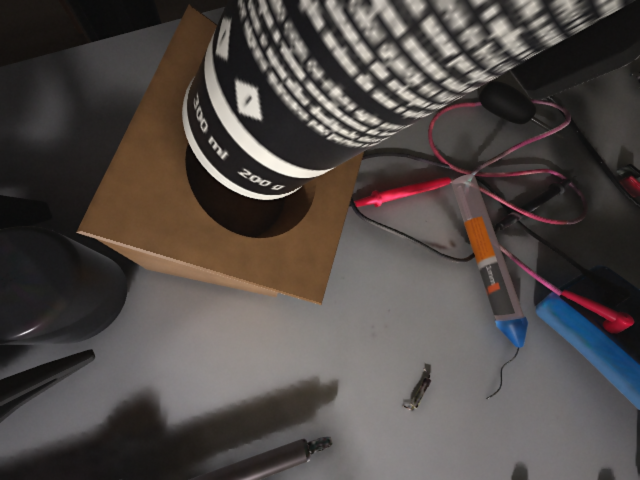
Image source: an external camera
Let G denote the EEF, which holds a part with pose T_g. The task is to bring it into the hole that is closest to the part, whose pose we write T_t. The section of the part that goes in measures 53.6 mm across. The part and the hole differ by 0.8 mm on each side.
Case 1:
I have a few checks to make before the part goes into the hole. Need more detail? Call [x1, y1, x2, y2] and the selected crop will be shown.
[90, 0, 450, 360]
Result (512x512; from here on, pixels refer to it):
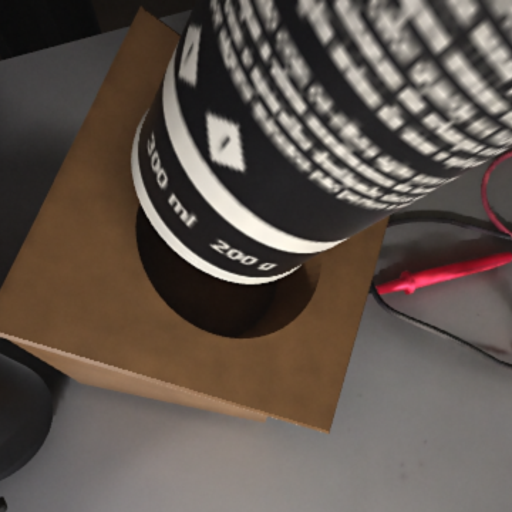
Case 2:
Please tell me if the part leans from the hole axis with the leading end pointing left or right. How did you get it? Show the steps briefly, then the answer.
Leading end at (235, 190)
50 mm back along its center line: (354, 65)
If it were straight, that would be at (336, 91)
The difference has a component of 21.1 px right
At about 5.07 px/mm, that's 21.1 / 5.07 = 4.2 mm
Its tail end leans asin(4.2 / 50) = 5° that way, so its leading end points left
So: Left
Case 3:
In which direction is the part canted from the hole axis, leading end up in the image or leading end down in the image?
Down
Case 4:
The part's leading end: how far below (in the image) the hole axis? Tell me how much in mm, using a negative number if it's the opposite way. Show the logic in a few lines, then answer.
Leading end at (235, 190), hole at (240, 242)
Gap along the axis ≈ 4.1 mm
Pushed straight in, it lands at (230, 195)
Its miss has a component of 45.0 px up in the image
Scale that way ≈ 3.44 px/mm
Offset = 45.0 / 3.44 = 13.1 mm
So: -13.1
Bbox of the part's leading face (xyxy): [130, 96, 314, 284]
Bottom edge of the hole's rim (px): (239, 338)
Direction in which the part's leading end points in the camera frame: [-0.60, 0.16, 0.78]
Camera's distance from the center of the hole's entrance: 12.3 cm
